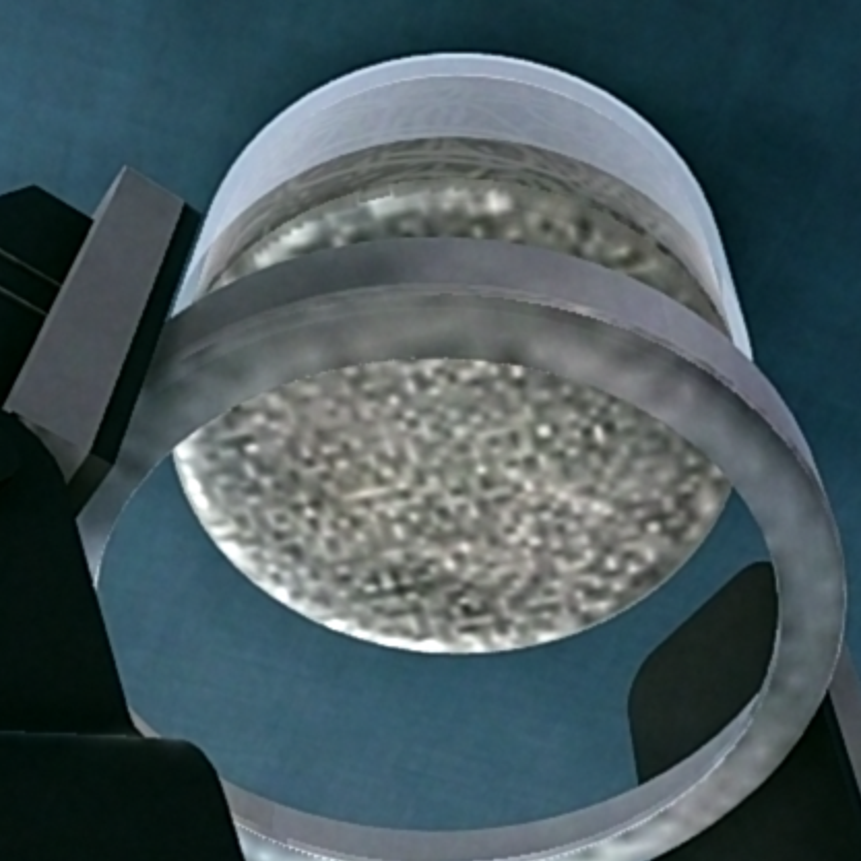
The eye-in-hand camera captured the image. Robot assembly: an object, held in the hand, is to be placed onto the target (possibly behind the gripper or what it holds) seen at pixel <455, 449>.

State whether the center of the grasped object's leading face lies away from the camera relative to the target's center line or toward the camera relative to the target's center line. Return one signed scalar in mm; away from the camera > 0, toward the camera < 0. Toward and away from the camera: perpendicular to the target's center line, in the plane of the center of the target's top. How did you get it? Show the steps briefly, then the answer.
Leading end at (438, 584), target at (455, 449)
Gap along the axis ≈ 24.5 mm
Pushed straight on, it lands at (445, 415)
Its miss has a component of 33.7 px toward the camera
Scale that way ≈ 8.58 px/mm
Offset = 33.7 / 8.58 = 3.9 mm
Final answer: -3.9
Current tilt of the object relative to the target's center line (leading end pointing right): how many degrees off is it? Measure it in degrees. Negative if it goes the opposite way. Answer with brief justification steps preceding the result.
Leading end at (438, 584)
10 mm back along its center line: (437, 670)
If it were straight, that would be at (434, 671)
The difference has a component of 3.1 px right
At about 13.26 px/mm, that's 3.1 / 13.26 = 0.2 mm
Its back end leans asin(0.2 / 10) = 1° that way, so its leading end points left
Final answer: -1
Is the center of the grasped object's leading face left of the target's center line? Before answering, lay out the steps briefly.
Leading end at (438, 584), target at (455, 449)
Gap along the axis ≈ 24.5 mm
Pushed straight on, it lands at (445, 415)
Its miss has a component of 11.1 px left
Scale that way ≈ 10.43 px/mm
Offset = 11.1 / 10.43 = 1.1 mm
Final answer: yes
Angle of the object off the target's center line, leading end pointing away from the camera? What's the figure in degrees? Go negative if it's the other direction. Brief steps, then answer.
If it were straight, the object would be seen about 41° from end-on
It's seen about 40° from end-on
Its back end leans 41 - 40 = 1° toward the camera, so its leading end points away from the camera
Final answer: +1
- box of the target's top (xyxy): [167, 184, 742, 658]
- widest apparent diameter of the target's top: 580 px
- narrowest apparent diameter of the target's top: 473 px
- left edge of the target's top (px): (164, 438)
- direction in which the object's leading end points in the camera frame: [-0.01, -0.58, 0.81]
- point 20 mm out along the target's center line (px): (451, 585)
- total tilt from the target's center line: 1°
